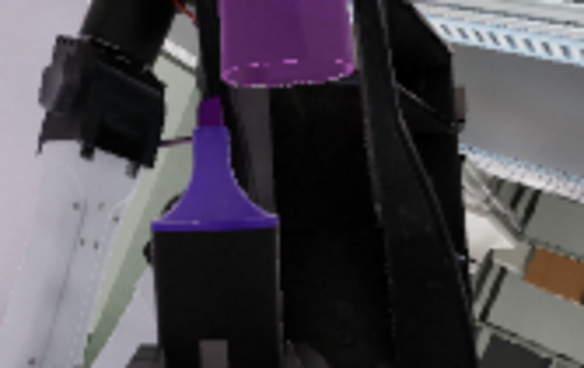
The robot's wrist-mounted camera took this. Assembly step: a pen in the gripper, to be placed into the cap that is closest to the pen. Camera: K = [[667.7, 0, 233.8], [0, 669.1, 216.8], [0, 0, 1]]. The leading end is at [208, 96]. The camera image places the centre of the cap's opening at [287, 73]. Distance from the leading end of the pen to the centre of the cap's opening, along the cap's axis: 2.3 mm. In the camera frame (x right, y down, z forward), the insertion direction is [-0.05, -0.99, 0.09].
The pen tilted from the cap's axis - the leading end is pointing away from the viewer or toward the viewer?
Toward
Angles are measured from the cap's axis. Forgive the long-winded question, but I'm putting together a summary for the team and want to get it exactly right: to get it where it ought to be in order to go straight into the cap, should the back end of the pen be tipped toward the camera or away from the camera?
Toward
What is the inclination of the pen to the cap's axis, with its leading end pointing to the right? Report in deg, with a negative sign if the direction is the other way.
1
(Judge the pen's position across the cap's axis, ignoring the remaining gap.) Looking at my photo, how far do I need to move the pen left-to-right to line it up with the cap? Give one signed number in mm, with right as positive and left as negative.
+16.6 mm
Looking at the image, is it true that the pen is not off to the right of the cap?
Yes
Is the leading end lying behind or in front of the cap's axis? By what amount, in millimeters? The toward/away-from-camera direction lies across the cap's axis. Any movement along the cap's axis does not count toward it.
Unclear from this view: somewhere between 1.0 mm in front and 9.0 mm behind. A closer look or another angle would help.
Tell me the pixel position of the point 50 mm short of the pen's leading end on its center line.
[219, 327]
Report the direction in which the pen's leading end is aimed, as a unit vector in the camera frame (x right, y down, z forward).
[-0.04, -1.00, -0.08]
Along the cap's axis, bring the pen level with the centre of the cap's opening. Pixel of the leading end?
[208, 85]
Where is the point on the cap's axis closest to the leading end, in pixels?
[287, 84]
